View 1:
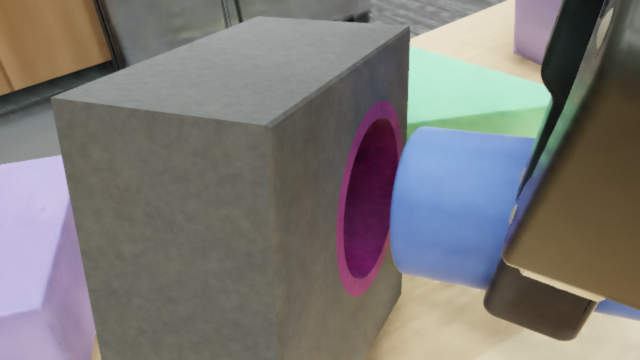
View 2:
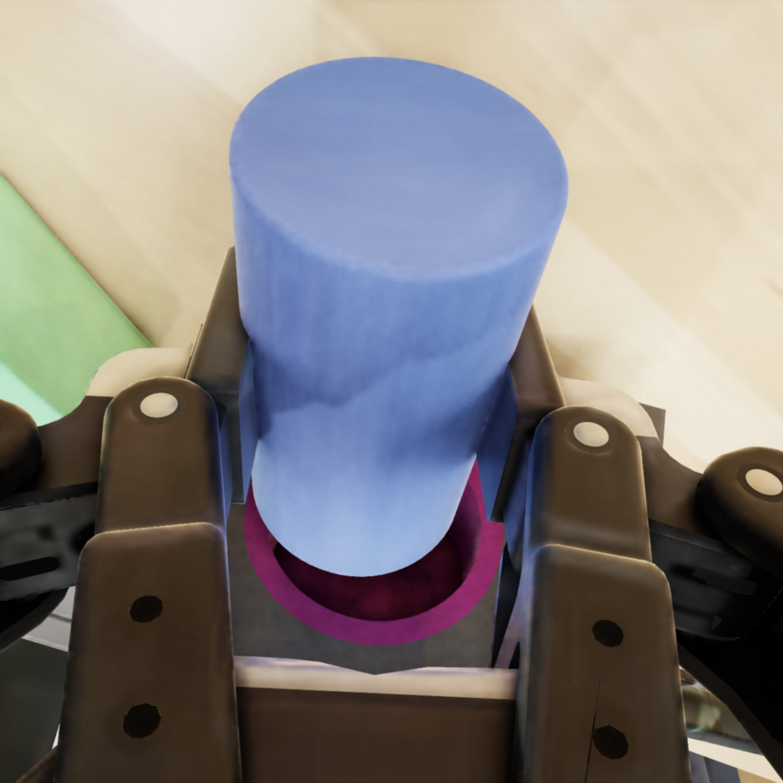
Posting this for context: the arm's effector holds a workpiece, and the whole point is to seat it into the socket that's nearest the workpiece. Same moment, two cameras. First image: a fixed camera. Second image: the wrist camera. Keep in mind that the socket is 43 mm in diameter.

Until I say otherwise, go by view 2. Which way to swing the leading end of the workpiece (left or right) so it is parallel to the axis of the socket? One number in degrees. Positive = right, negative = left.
1
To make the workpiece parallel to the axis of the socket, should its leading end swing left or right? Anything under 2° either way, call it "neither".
neither
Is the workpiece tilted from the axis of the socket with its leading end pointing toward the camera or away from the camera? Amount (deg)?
Away, 3°
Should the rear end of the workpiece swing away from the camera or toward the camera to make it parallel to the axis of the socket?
Away
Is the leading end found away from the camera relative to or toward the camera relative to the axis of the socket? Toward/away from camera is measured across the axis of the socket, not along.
Away
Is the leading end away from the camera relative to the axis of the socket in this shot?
Yes
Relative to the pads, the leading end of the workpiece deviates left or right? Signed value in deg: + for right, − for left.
-1
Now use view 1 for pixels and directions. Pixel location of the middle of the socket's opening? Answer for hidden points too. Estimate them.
x=373, y=198
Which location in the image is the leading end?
x=412, y=200
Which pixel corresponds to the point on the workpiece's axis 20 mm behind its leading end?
x=489, y=210
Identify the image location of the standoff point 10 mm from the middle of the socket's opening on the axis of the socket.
x=410, y=204
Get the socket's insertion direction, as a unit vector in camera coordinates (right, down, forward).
[-0.92, -0.15, 0.37]
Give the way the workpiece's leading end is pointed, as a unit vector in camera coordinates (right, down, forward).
[-0.91, -0.12, 0.41]
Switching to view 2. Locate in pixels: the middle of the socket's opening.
x=375, y=515
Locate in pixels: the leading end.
x=356, y=480
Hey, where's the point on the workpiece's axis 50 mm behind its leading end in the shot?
x=380, y=302
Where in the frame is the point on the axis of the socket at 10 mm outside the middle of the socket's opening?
x=379, y=489
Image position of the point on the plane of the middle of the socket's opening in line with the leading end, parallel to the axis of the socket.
x=354, y=504
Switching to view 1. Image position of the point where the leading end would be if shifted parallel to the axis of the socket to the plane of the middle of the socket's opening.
x=379, y=194
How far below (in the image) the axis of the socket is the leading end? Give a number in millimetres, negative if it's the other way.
-1.3
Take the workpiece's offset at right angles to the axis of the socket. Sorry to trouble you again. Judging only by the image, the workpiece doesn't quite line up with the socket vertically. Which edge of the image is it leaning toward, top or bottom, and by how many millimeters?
Top, 1.3 mm
